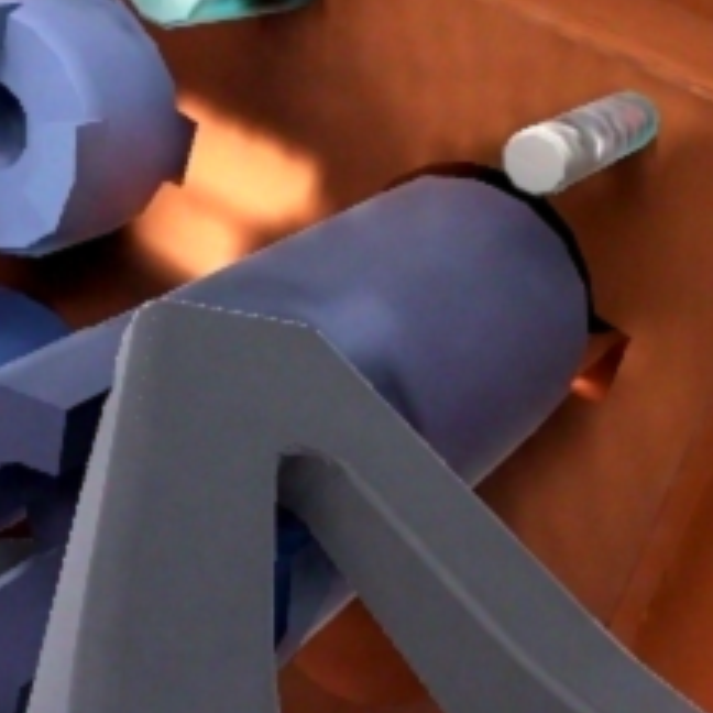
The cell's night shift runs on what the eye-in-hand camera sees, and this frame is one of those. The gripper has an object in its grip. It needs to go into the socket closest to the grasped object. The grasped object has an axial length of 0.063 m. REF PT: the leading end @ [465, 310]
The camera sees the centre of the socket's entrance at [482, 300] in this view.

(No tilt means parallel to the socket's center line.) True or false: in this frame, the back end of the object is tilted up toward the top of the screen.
False

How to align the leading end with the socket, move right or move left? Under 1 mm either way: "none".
none

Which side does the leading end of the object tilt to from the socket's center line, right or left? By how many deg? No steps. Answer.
2° right

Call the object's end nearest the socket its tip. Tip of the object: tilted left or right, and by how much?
Right by 2°

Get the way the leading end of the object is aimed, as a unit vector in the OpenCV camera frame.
[0.46, -0.31, 0.83]

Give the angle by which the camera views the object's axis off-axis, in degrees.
33

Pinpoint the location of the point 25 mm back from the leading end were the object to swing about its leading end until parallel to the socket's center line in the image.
[348, 384]

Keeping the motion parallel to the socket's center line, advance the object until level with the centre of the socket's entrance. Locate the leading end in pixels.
[487, 296]
